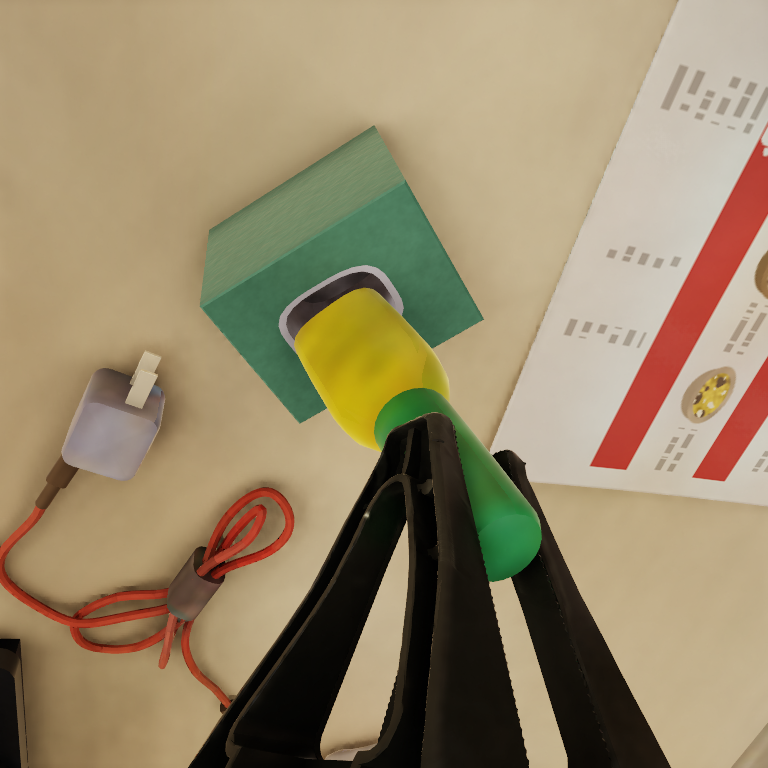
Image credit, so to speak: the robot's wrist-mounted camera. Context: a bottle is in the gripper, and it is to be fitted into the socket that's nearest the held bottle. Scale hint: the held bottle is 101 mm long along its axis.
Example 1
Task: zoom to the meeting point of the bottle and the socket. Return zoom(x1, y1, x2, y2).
zoom(180, 270, 450, 540)
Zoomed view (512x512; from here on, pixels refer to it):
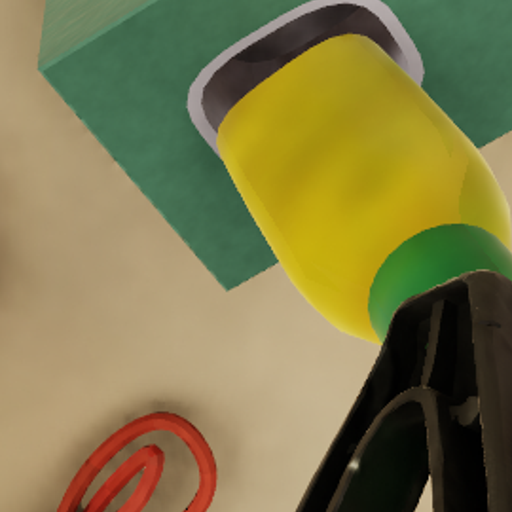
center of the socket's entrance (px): (306, 88)
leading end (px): (309, 114)
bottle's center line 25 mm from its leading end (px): (361, 184)
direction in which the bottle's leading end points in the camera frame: [-0.33, -0.44, 0.84]
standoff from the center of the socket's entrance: 8.3 mm
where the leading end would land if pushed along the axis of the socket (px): (303, 88)
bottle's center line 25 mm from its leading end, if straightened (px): (329, 204)
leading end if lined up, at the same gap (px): (312, 115)

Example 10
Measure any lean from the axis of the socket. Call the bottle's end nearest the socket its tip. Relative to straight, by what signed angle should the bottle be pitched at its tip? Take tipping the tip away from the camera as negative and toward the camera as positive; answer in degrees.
+4°

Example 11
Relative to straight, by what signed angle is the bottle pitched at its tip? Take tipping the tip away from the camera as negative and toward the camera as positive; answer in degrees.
-4°

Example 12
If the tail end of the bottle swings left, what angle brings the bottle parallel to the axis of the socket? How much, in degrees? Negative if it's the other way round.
11

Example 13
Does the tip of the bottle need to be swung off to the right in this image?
Yes.
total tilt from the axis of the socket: 12 degrees
